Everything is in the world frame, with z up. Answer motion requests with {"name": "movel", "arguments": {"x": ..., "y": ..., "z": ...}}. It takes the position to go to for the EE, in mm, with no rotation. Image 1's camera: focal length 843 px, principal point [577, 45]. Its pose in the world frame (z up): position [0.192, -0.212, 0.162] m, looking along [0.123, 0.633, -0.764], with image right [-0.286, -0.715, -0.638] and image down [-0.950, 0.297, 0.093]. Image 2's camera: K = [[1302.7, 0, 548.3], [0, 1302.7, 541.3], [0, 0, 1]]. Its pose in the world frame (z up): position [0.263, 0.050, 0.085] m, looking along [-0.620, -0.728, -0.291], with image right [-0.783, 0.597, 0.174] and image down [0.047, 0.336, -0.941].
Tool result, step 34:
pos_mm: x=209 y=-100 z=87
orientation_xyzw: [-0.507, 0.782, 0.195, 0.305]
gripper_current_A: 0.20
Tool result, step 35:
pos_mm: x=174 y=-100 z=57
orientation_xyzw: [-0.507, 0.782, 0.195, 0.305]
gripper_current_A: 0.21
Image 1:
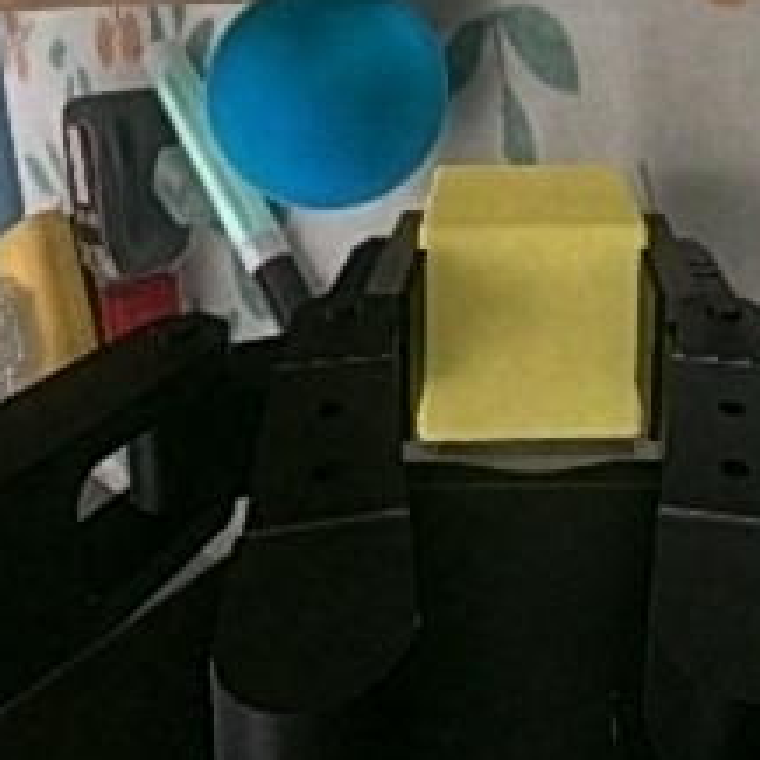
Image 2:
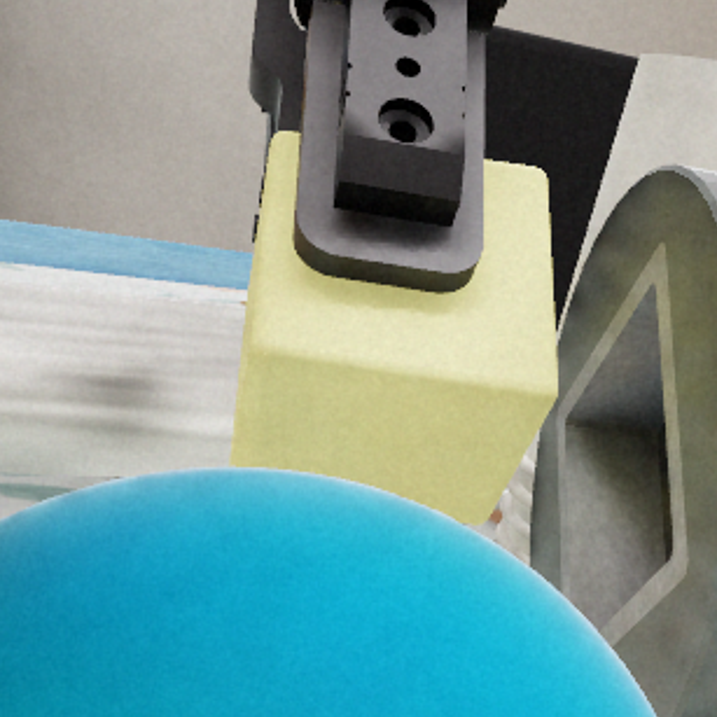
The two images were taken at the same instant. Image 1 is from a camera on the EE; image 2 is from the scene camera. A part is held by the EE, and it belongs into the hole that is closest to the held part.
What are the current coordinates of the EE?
x=174 y=-100 z=57
